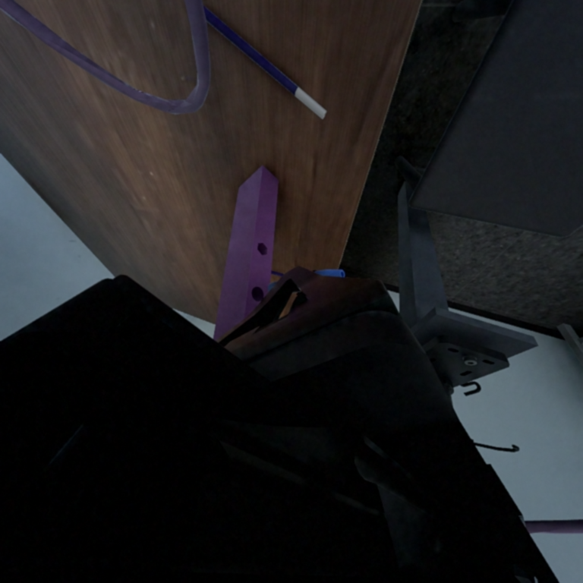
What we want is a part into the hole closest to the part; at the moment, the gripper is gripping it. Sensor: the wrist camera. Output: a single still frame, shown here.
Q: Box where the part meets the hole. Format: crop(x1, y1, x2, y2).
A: crop(220, 250, 320, 350)
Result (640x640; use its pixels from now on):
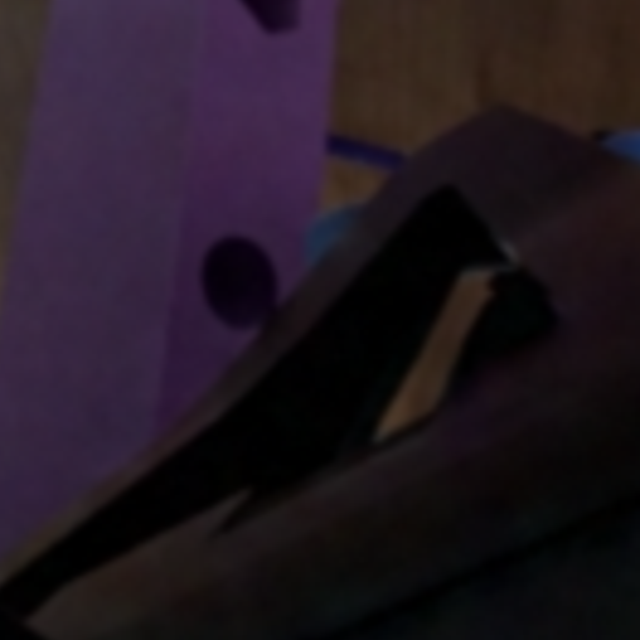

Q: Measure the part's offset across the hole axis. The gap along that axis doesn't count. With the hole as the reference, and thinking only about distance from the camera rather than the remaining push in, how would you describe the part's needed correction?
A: Further from the camera

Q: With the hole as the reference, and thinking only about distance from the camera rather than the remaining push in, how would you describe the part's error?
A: Closer to the camera than the target

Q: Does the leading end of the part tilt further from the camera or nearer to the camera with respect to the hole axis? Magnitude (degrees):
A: further, 6 deg
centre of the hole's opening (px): [241, 283]
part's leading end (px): [335, 250]
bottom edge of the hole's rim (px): [255, 330]
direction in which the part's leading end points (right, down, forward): [-0.69, 0.12, 0.71]
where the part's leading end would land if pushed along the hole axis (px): [219, 285]
